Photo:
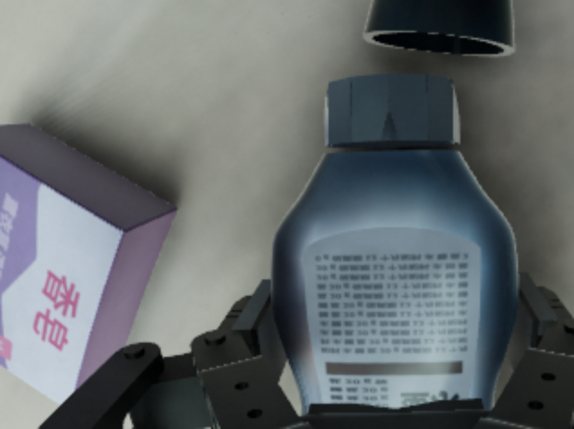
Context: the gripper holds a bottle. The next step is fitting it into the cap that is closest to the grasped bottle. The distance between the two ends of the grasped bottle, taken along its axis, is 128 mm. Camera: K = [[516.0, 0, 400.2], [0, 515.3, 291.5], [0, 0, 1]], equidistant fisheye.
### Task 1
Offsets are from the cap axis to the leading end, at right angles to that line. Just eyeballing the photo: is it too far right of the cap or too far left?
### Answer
It's too far left.
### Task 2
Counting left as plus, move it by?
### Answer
-11.4 mm
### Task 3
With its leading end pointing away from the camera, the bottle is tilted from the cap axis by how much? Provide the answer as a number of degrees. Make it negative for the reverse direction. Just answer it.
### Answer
+6
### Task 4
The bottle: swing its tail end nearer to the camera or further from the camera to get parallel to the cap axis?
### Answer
further
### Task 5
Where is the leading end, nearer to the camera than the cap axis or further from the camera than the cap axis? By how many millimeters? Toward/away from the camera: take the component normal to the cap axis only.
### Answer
Hard to tell from this view: probably between 10.0 mm nearer and 4.0 mm further. A closer look or another angle would help.
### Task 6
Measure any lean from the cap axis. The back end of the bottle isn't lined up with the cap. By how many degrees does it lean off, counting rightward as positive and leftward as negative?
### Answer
+6°
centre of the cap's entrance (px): (438, 44)
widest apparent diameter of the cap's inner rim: 132 px
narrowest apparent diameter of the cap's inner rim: 18 px
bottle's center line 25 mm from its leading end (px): (392, 178)
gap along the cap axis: 12.2 mm
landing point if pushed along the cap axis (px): (394, 39)
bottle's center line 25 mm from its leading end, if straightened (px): (382, 177)
